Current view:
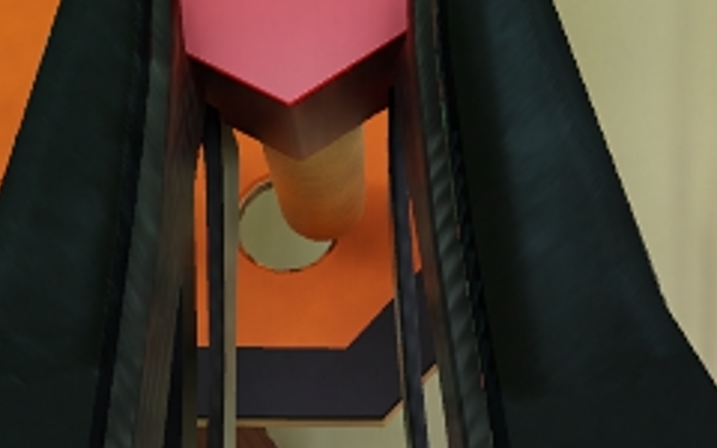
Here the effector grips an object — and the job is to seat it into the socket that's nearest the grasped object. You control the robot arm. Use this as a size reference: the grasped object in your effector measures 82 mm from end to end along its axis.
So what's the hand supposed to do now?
Tilt the object's back end 13° away from the camera, pivoting on its bottom. Shift the object 3.8 mm left. Then slide it straight in.
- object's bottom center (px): [322, 201]
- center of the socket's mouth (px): [286, 221]
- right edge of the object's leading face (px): [365, 193]
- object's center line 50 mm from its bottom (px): [303, 82]
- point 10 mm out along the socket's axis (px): [277, 180]
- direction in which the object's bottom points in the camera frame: [0.09, 0.18, 0.98]
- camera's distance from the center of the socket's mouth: 18.9 cm
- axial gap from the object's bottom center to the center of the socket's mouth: 3.7 mm
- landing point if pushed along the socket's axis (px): [325, 216]
